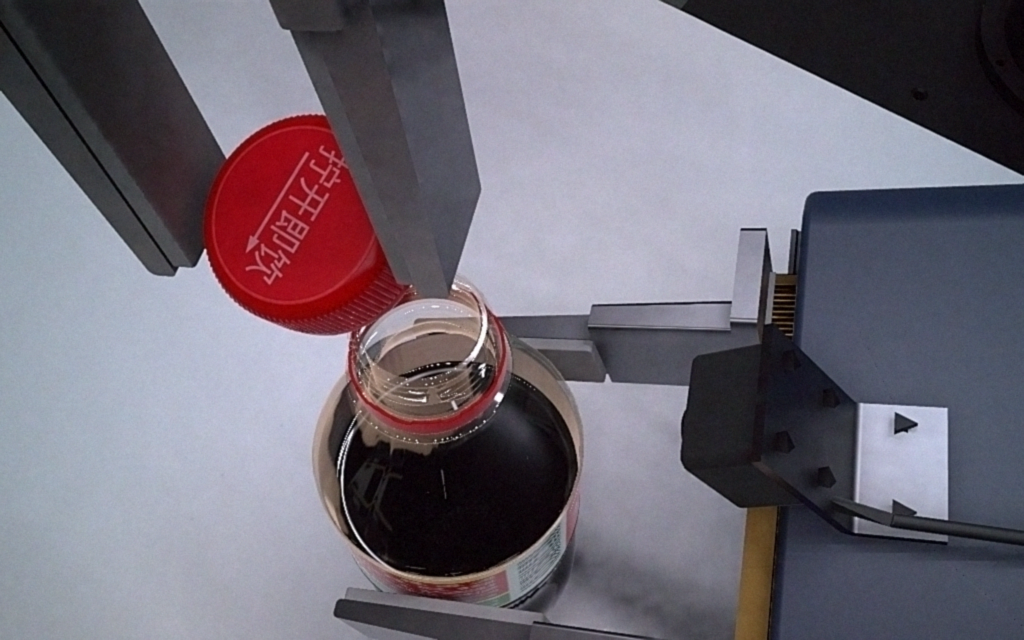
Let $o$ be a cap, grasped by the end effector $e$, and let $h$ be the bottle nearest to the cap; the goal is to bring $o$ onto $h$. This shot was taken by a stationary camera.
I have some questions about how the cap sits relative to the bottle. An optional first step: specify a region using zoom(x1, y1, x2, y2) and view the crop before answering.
zoom(140, 80, 610, 550)
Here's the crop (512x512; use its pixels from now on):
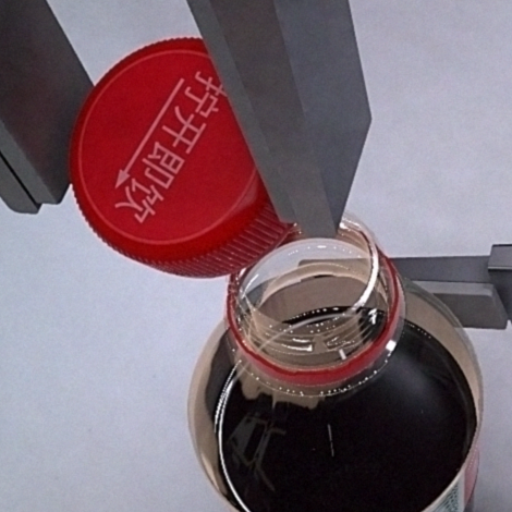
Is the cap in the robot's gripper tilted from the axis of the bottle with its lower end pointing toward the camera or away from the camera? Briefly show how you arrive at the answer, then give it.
Lower end at [210, 170]
10 mm back along its center line: [177, 150]
If it were straight, that would be at [195, 126]
The difference has a component of 15.3 px toward the camera
At about 6.4 px/mm, that's 15.3 / 6.4 = 2.4 mm
Its top leans asin(2.4 / 10) = 14° that way, so its lower end points away from the camera
Answer: away
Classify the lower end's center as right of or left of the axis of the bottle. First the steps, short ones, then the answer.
Lower end at [210, 170], bottle at [305, 264]
Gap along the axis ≈ 35.5 mm
Pushed straight on, it lands at [251, 290]
Its miss has a component of 58.9 px left
Scale that way ≈ 6.15 px/mm
Offset = 58.9 / 6.15 = 9.6 mm
Answer: left
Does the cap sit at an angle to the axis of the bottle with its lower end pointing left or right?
right
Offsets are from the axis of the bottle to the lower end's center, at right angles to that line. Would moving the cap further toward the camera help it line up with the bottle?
No
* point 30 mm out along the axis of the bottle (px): [281, 163]
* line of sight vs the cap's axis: 28°
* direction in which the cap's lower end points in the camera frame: [0.25, 0.16, 0.96]
